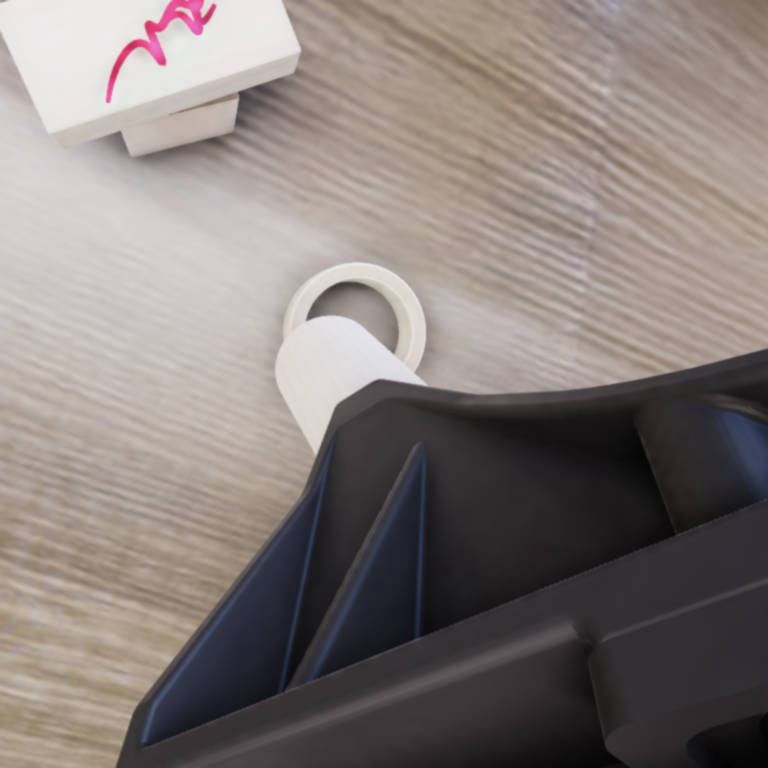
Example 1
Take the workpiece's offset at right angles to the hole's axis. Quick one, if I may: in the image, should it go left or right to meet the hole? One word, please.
right
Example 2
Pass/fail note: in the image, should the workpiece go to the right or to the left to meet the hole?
To the right
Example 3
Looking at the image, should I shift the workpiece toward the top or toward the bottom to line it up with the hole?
Shift it toward the top of the image.
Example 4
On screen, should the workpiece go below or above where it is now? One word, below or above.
above
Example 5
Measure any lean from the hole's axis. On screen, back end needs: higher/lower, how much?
Higher, 15.3°
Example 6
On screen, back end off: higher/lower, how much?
Lower, 15.3°
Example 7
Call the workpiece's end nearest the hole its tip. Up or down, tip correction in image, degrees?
Down 15.3°
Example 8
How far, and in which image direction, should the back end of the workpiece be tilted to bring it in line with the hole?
5.1° to the left
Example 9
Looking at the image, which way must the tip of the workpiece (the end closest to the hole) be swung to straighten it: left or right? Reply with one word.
right
